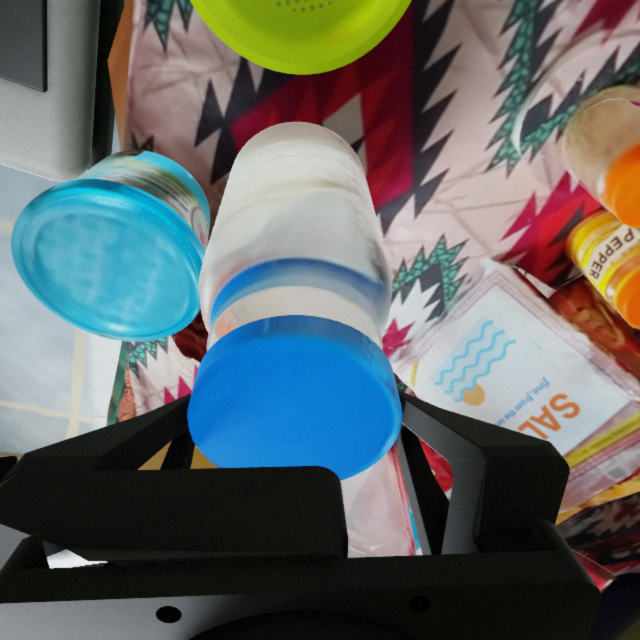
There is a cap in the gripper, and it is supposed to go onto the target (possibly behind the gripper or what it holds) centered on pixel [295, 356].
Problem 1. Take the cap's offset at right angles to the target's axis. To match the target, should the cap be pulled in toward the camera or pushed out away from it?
Pulled in
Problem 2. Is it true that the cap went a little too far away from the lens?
Yes
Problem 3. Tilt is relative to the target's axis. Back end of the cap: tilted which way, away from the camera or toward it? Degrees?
Toward the camera, 2.5°
